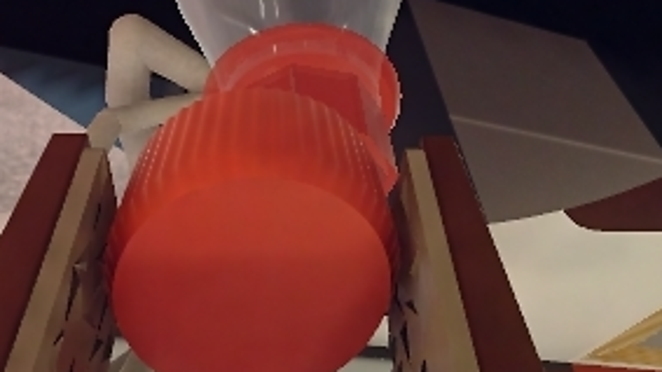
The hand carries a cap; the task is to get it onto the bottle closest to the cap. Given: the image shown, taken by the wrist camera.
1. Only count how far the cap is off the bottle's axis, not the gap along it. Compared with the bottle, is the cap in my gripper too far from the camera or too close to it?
It's too close to the camera.

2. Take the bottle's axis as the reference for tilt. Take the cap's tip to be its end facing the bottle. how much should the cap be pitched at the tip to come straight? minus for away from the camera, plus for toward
+17°

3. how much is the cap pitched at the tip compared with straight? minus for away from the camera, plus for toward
-17°

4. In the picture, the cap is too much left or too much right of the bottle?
Too much left

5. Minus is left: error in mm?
-6.9 mm
